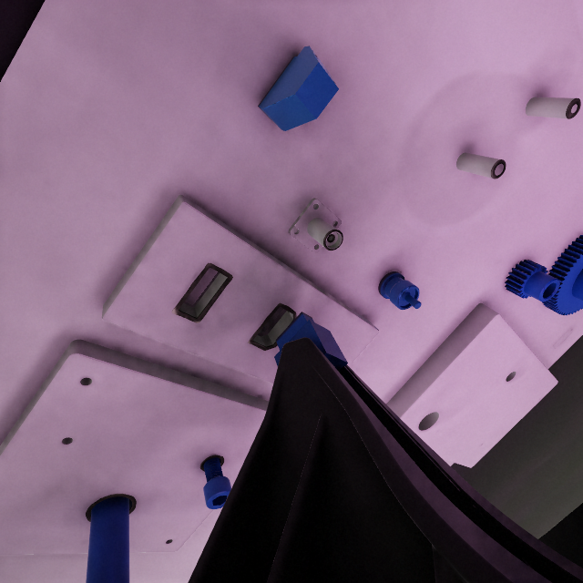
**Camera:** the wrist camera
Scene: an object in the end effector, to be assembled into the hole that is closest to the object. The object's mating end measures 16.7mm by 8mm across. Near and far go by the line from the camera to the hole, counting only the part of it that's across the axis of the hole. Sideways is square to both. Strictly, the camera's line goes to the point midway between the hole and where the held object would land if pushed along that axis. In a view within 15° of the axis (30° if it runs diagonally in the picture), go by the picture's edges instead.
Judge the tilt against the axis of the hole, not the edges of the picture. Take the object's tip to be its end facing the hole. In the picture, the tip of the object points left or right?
right

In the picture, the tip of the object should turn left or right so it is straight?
left

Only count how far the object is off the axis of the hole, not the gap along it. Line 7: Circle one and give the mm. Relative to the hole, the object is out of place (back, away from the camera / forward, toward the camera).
Forward, toward the camera, 1.7 mm

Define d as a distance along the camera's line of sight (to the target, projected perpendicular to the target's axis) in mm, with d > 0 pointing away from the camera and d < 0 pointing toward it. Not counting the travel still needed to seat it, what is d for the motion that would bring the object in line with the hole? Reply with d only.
1.7

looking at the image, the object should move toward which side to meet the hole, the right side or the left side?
the left side

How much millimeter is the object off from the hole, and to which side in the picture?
7.0 mm to the right
